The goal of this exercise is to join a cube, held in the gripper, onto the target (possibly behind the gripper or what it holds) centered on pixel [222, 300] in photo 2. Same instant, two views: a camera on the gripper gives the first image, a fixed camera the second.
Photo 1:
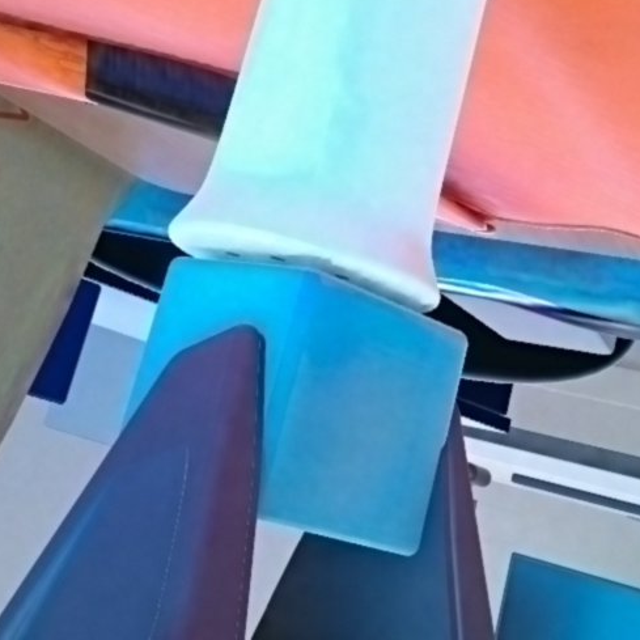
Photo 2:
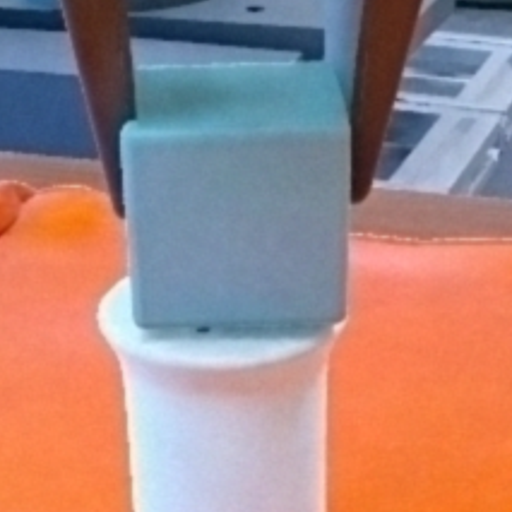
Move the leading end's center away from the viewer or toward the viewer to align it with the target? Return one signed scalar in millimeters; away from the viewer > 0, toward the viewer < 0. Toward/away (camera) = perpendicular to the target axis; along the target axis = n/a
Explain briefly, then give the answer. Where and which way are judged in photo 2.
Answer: Photo 2: leading end at (239, 286), target at (222, 300)
Photo 1: leading end at (319, 293), target at (300, 276)
Let g be the gap along the axis, d the offset away from photo 2's camera, and s the offset to the right in photo 2
s ≈ 2.0 mm
In photo 2 it looks 1.6 mm out along the axis: 0.91 g + 0.42 d = 1.6
In photo 1 it looks 2.4 mm across the axis (right is positive): 0.64 d + 0.77 s = 2.4
Solving: g = 1.1 mm, d = 1.3 mm
Final answer: -1.3
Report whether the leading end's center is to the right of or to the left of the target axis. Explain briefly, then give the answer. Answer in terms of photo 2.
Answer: Leading end at (239, 286), target at (222, 300)
Gap along the axis ≈ 1.1 mm
Pushed straight on, it lands at (240, 295)
Its miss has a component of 17.4 px to the right
Scale that way ≈ 8.54 px/mm
Offset = 17.4 / 8.54 = 2.0 mm
Final answer: Right
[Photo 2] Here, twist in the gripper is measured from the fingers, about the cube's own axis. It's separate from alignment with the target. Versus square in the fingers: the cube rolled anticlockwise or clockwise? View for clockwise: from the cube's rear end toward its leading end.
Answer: Clockwise
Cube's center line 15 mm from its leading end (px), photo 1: (282, 435)
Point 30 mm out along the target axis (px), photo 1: (220, 569)
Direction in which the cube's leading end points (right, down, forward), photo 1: [0.26, -0.93, 0.26]
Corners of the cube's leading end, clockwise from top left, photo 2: (142, 249), (336, 244), (348, 328), (132, 333)
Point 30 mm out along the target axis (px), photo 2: (213, 41)
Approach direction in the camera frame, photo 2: [0.04, 0.83, 0.56]
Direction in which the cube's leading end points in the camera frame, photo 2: [0.03, 0.82, 0.56]
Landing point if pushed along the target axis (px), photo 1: (322, 283)
